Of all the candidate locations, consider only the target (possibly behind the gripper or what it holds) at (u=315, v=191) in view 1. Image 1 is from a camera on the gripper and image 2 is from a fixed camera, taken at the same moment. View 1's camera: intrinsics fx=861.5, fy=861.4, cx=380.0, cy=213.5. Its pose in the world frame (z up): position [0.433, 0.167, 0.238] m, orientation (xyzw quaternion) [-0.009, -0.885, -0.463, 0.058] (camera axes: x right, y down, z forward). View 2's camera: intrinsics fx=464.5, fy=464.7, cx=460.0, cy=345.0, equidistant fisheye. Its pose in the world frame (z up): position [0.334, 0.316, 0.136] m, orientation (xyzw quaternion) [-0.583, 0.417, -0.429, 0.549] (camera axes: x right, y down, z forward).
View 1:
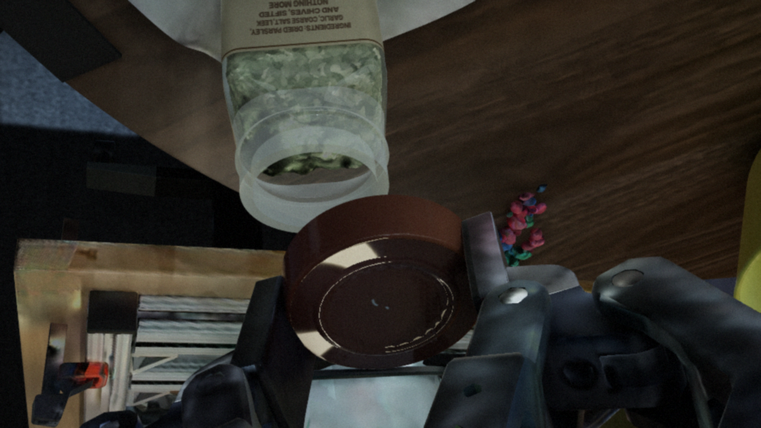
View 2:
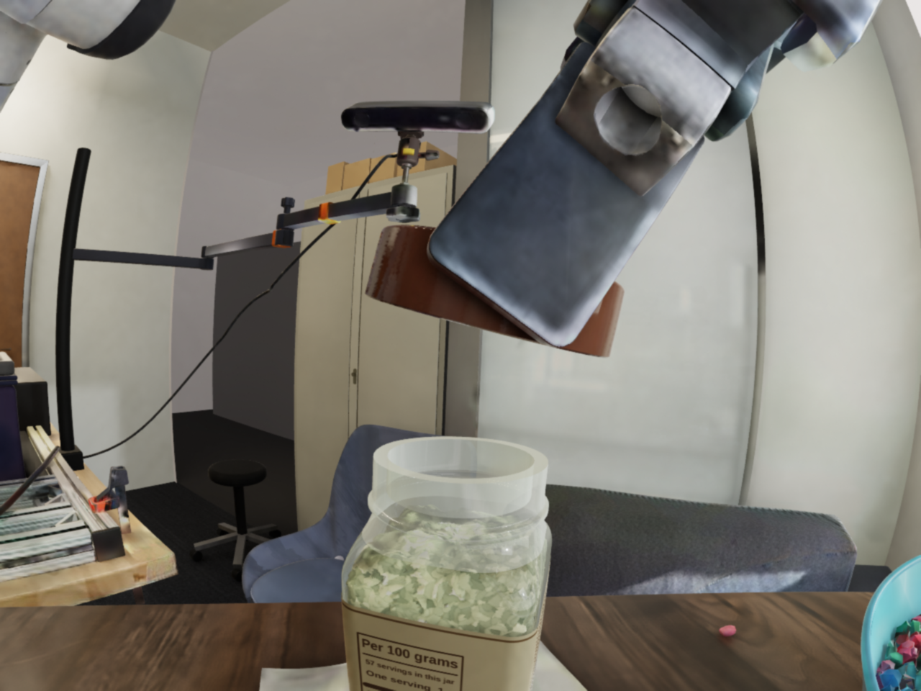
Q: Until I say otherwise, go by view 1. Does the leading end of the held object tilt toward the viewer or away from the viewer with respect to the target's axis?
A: away
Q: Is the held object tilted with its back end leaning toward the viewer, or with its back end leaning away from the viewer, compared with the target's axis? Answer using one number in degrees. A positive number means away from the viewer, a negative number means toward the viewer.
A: -12
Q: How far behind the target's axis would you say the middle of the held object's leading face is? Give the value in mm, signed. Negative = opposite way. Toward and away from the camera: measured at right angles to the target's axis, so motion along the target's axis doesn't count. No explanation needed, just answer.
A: -6.7
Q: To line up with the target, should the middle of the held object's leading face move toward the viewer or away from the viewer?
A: away
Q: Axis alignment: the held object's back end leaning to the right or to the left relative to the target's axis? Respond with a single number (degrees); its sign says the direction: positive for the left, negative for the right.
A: -1
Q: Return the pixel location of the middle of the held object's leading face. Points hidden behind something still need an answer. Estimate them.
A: (380, 267)
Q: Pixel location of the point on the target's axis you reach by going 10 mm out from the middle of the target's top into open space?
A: (318, 224)
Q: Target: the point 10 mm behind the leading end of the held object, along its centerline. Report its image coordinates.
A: (386, 300)
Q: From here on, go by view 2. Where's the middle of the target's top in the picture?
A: (461, 455)
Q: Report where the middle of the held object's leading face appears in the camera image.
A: (487, 324)
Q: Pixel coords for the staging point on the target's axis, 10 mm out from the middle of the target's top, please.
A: (463, 410)
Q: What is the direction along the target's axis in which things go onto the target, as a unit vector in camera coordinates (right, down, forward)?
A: [-0.04, 1.00, 0.03]
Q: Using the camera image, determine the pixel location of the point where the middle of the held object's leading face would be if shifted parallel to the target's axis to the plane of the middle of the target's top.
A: (480, 477)
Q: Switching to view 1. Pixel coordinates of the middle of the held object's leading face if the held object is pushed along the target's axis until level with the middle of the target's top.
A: (367, 169)
